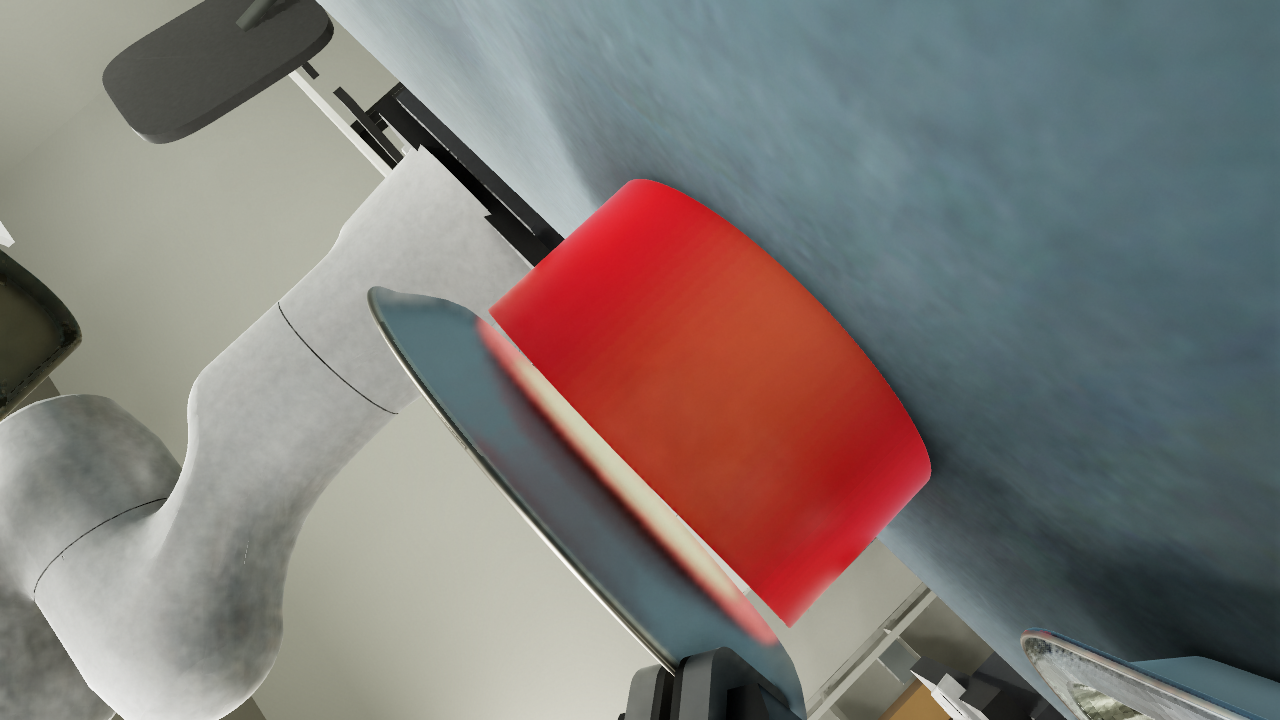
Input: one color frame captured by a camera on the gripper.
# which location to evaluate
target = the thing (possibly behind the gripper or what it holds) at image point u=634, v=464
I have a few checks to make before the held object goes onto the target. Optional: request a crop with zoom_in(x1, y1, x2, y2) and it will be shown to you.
zoom_in(450, 90, 1040, 680)
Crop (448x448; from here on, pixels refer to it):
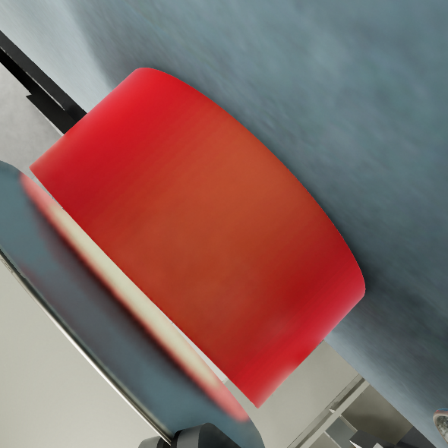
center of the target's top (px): (140, 284)
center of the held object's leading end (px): (135, 293)
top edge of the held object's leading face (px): (16, 163)
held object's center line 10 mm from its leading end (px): (111, 315)
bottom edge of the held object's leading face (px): (262, 430)
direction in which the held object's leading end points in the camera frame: [0.73, -0.68, 0.06]
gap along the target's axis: 2.7 mm
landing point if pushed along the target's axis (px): (142, 287)
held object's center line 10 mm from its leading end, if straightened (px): (112, 316)
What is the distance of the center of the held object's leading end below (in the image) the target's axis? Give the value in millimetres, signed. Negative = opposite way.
+1.0
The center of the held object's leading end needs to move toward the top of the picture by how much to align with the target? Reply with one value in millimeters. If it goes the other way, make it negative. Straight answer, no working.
+1.0
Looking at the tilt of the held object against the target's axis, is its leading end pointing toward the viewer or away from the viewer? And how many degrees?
0.9 degrees toward
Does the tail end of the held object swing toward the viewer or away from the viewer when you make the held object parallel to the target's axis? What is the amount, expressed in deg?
0.9 degrees toward
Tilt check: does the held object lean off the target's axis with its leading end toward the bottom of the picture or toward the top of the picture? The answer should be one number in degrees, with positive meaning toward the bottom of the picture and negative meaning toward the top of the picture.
+1.0
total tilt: 1.3 degrees
